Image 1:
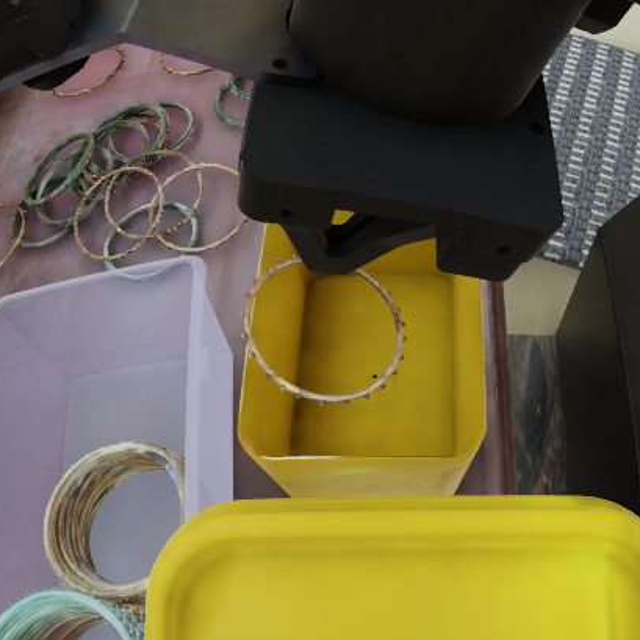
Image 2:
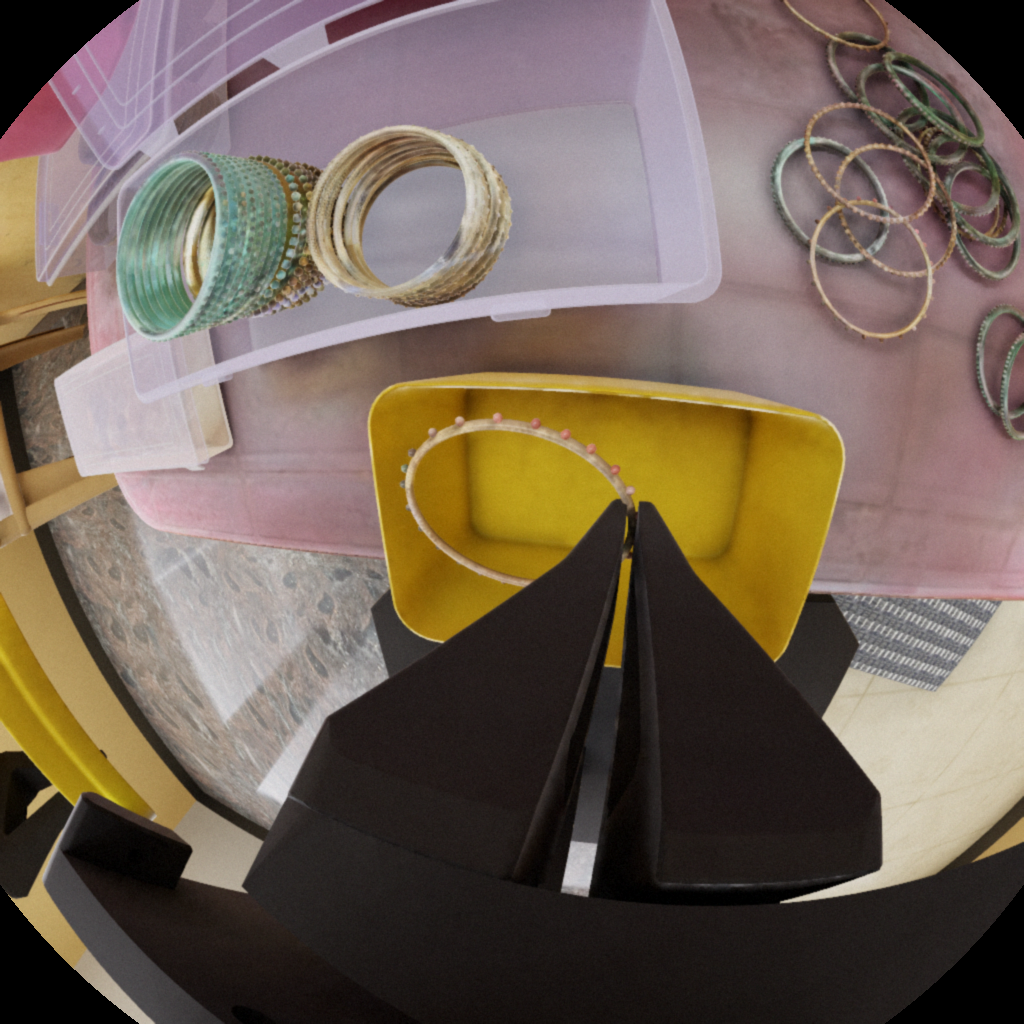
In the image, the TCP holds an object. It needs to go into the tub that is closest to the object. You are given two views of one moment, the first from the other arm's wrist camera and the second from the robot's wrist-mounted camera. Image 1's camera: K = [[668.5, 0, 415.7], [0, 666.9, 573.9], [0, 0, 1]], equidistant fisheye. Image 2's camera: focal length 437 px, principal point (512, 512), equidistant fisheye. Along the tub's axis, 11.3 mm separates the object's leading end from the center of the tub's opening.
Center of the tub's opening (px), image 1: (366, 298)
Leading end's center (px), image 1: (324, 327)
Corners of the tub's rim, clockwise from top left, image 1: (275, 179), (473, 178), (482, 460), (238, 458)
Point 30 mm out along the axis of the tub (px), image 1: (361, 248)
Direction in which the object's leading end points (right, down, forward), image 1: [-0.41, 0.11, 0.90]
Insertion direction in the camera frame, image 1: [-0.02, 0.17, 0.99]
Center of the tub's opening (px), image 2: (597, 547)
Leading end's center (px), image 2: (517, 514)
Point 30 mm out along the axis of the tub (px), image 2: (589, 616)
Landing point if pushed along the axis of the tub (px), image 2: (527, 496)
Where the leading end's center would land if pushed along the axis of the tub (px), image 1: (328, 343)
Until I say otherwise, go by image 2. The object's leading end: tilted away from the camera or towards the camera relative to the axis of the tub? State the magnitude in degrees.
Towards, 23.7°
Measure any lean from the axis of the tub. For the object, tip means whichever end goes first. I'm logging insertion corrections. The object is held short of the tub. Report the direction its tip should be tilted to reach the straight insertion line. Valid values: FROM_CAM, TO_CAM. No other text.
FROM_CAM
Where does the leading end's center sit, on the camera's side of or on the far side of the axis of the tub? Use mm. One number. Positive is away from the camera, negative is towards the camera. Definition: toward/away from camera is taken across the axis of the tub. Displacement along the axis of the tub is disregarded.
-8.4
